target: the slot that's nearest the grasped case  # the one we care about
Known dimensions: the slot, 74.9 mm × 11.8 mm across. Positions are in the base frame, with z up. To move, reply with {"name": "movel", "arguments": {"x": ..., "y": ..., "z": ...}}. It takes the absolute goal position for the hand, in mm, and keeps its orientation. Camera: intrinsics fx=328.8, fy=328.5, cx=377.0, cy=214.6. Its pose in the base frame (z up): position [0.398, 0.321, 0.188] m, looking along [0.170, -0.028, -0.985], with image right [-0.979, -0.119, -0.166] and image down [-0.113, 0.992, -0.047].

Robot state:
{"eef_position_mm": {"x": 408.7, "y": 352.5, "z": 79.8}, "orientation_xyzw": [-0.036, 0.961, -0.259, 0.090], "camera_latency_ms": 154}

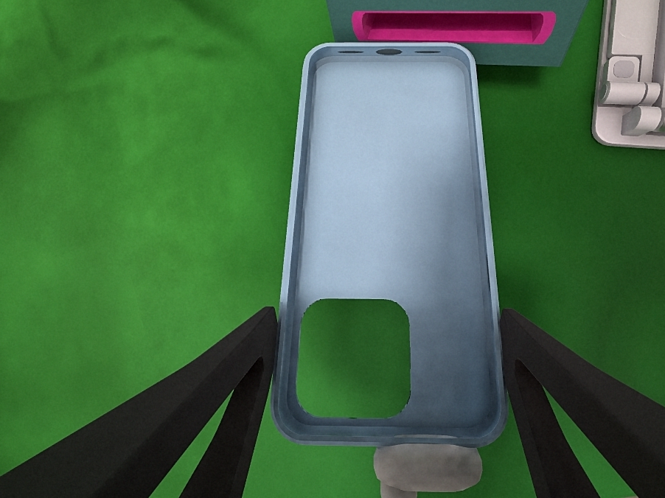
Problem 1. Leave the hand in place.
{"name": "movel", "arguments": {"x": 408.7, "y": 352.5, "z": 79.8}}
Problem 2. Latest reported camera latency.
154 ms
